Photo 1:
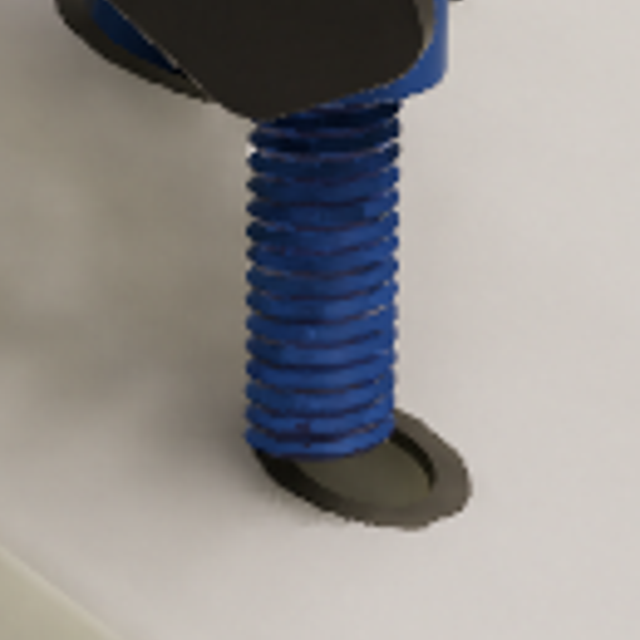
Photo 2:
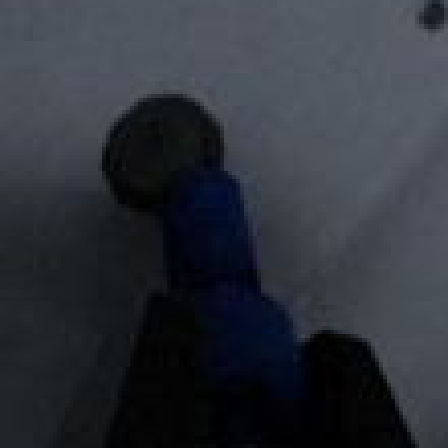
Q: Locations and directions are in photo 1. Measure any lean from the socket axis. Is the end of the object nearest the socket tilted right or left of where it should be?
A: right
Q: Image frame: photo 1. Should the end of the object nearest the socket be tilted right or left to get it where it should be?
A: left
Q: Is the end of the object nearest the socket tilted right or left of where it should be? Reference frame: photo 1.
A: right
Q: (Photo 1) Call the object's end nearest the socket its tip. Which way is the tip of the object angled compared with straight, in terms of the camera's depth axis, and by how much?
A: Toward the camera, 9.3°
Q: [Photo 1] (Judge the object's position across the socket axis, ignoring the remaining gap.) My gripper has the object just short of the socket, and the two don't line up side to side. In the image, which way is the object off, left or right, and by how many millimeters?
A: Left, 2.5 mm
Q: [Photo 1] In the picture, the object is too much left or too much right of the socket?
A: Too much left
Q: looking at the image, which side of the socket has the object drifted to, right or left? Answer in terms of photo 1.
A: left
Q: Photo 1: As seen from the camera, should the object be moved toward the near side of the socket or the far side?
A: far
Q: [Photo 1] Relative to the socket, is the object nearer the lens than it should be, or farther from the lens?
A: Nearer
